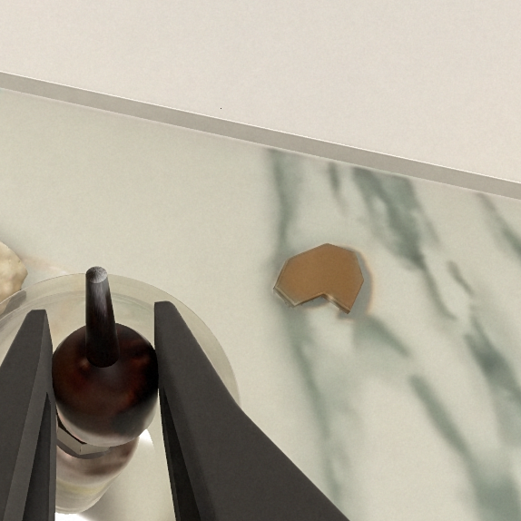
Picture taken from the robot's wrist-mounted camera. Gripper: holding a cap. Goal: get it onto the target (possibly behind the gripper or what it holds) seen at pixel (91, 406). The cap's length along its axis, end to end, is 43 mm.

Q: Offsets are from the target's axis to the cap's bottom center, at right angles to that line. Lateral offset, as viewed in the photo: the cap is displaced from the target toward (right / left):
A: Right
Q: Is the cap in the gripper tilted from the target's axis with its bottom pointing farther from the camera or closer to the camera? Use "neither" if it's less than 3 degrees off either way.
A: Closer
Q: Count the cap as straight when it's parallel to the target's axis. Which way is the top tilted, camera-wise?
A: Away from the camera.
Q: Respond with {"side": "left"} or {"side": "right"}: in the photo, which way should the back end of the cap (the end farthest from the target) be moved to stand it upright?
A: {"side": "right"}
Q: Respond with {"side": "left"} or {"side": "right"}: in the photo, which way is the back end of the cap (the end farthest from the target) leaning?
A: {"side": "left"}
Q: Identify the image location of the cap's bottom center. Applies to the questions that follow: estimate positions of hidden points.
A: [106, 401]
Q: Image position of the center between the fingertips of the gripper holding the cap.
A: [101, 325]
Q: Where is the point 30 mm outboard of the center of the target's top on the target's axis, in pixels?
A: [105, 359]
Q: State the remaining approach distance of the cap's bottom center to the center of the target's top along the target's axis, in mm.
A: 4.4 mm
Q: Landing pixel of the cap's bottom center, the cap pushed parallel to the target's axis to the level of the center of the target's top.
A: [104, 407]
